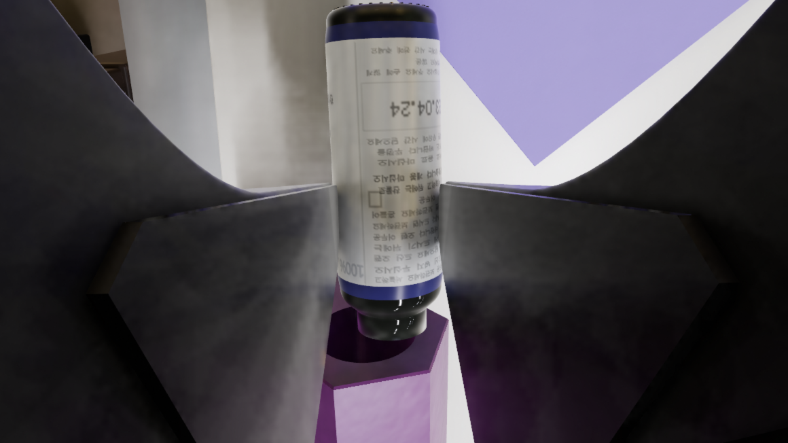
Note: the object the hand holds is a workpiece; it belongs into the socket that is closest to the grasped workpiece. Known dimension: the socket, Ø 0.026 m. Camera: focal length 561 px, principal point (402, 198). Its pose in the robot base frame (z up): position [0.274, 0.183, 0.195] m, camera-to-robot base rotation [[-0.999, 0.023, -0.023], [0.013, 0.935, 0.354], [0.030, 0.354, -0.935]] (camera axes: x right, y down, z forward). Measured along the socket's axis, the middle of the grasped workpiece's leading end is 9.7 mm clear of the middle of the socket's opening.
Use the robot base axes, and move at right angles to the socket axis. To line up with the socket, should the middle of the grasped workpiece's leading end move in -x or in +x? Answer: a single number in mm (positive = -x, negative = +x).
-6.8
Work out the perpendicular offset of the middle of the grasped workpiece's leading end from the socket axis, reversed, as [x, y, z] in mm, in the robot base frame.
[6.8, 0.0, -12.3]
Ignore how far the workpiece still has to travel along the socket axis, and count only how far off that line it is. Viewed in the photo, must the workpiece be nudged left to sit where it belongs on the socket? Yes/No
Yes
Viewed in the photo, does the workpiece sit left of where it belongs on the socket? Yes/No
No
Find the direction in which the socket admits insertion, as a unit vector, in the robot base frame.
[0.00, 1.00, 0.00]
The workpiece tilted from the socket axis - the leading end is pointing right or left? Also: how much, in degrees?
0 degrees
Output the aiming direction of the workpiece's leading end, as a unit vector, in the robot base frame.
[-0.01, 0.99, 0.17]
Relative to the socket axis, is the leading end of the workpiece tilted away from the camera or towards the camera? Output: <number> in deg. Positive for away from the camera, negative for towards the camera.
-10
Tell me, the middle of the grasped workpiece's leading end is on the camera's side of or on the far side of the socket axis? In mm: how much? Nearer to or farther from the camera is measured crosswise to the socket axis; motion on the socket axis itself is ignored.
12.5 mm to the camera's side
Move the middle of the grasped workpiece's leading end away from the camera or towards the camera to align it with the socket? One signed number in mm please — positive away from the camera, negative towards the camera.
12.5
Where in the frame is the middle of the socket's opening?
(366, 331)
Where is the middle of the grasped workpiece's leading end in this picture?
(392, 325)
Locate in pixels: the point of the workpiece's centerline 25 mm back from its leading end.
(388, 221)
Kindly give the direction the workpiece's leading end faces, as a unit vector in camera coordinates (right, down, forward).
[0.03, 0.98, 0.19]
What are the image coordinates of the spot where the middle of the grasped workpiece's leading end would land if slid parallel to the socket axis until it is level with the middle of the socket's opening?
(393, 360)
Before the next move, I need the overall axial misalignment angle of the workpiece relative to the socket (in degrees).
10
